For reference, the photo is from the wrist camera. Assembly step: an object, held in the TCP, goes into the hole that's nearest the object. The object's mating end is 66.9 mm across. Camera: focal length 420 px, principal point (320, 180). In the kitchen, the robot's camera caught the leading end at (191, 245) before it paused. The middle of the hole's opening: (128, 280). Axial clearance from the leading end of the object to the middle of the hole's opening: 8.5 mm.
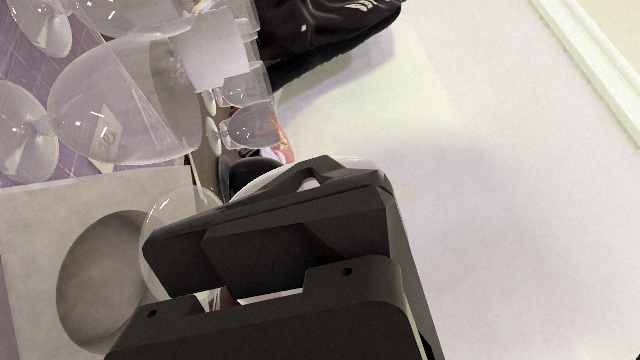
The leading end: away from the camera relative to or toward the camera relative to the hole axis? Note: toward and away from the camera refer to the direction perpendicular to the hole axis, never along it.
Away
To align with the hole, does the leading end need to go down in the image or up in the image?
Down
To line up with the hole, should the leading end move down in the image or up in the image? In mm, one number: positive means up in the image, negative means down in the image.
-20
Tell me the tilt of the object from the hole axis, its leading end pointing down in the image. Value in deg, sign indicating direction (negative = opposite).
2.9
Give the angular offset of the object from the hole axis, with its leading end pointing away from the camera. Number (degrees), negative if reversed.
1.9
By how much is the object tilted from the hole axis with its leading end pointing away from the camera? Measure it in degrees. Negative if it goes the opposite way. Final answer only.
1.9
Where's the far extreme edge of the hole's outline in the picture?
(181, 282)
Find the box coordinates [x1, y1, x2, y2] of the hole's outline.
[55, 209, 182, 355]
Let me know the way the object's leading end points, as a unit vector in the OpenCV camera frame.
[-0.86, 0.09, 0.50]
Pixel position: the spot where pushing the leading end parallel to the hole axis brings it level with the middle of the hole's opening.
(180, 245)
